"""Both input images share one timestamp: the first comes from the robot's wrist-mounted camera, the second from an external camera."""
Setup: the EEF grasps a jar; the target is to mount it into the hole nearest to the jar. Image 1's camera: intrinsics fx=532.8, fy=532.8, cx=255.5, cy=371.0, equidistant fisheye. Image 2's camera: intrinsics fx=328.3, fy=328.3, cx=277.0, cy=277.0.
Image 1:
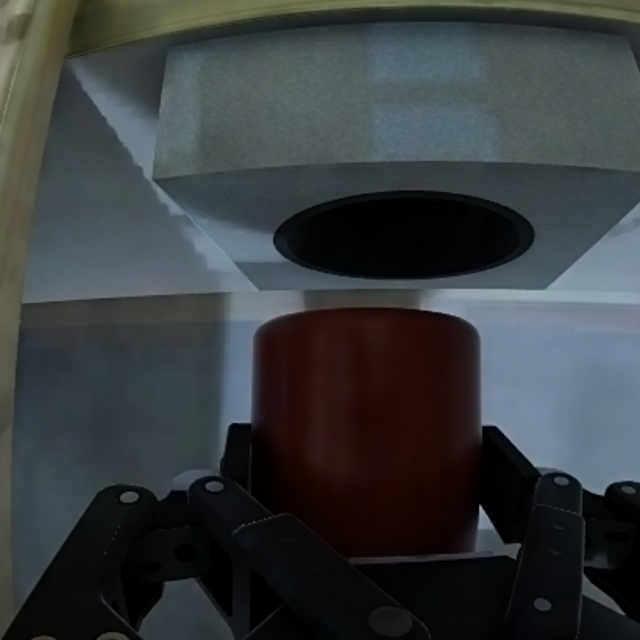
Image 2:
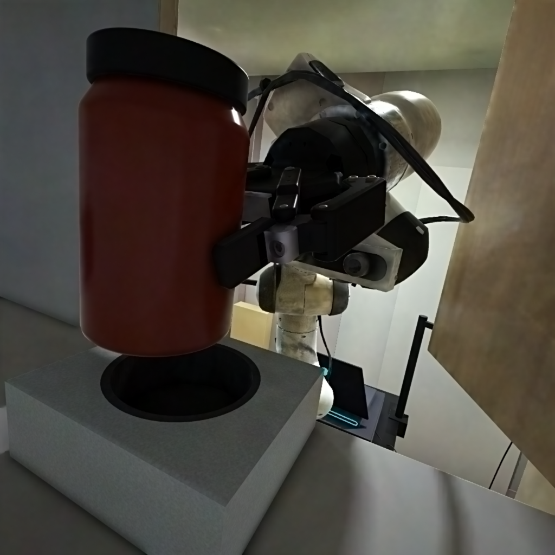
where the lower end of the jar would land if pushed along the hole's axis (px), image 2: [158, 370]
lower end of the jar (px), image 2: [160, 327]
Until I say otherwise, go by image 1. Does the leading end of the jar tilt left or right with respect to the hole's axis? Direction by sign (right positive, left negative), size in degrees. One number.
0
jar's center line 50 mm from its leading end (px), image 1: [364, 487]
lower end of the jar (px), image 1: [366, 328]
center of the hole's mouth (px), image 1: [404, 245]
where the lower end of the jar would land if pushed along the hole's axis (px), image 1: [365, 253]
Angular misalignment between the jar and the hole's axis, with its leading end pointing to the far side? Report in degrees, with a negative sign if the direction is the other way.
0
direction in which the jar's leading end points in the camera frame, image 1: [0.02, -1.00, 0.09]
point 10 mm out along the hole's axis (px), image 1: [405, 276]
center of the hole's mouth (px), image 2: [185, 372]
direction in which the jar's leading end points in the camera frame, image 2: [-0.13, 0.96, 0.23]
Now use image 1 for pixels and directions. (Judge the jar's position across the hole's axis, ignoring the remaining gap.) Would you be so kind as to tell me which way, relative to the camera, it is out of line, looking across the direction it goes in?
Away from the camera
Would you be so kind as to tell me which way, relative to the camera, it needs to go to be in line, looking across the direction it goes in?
Toward the camera
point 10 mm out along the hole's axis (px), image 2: [186, 355]
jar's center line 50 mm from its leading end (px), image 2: [165, 231]
